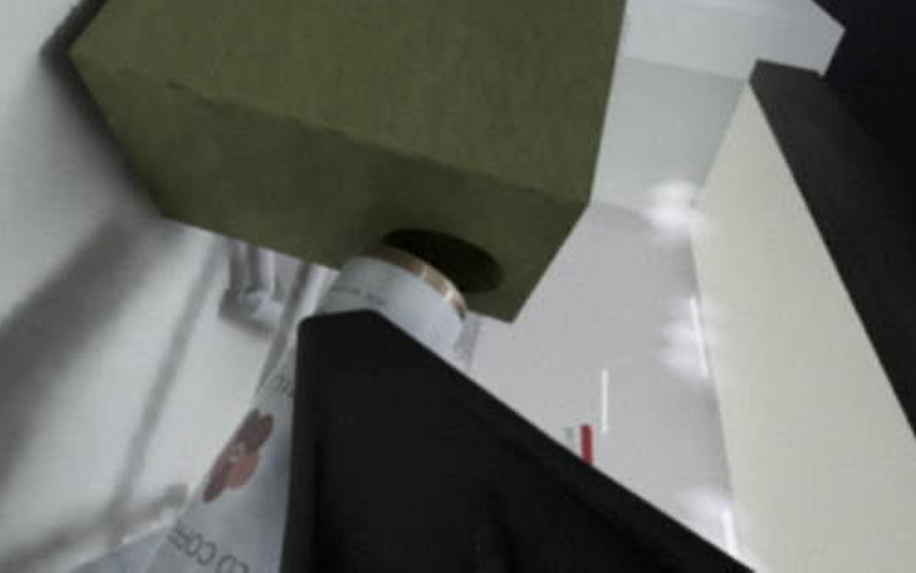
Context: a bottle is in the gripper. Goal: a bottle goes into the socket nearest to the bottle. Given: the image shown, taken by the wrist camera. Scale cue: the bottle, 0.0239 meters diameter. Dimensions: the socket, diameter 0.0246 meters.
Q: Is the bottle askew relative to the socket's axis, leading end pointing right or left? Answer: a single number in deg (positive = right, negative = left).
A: 12

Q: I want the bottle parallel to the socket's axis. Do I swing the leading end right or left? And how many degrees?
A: 12 degrees left

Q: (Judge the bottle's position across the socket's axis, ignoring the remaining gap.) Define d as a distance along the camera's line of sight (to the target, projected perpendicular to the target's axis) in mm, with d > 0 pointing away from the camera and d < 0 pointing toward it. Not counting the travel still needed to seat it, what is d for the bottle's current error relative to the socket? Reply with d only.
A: -2.2
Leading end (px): (412,281)
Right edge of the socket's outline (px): (502,283)
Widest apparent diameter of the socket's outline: 130 px
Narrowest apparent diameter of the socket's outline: 55 px
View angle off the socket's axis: 65 degrees
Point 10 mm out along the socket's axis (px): (426,311)
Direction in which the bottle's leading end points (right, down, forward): [0.46, -0.74, 0.49]
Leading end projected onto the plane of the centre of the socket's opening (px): (421,252)
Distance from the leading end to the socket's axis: 4.6 mm
